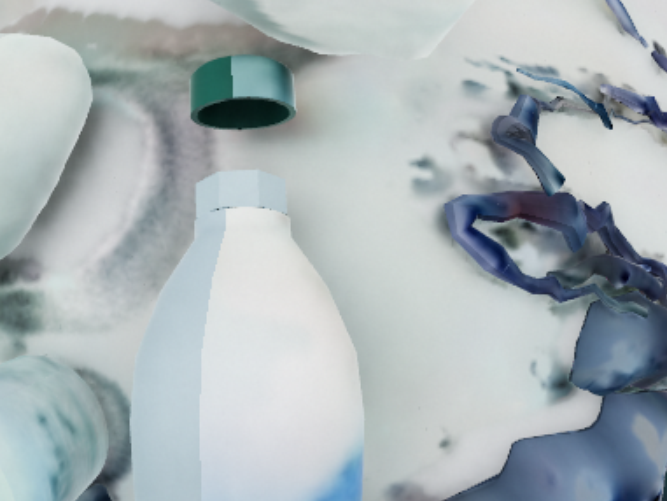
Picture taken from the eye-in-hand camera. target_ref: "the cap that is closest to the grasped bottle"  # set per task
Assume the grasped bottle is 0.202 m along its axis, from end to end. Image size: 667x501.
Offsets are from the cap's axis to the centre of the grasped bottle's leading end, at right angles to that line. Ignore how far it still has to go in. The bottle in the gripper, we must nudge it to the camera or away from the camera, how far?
Away from the camera, 3.0 mm.
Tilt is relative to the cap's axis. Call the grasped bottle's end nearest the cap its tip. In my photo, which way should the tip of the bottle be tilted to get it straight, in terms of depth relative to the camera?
Toward the camera
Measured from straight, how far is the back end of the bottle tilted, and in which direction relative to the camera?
12°, toward the camera
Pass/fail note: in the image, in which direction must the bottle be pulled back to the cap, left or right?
Right
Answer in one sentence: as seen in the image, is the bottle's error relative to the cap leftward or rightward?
Its error is leftward.
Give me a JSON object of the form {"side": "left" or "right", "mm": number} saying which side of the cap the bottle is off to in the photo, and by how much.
{"side": "left", "mm": 1.7}
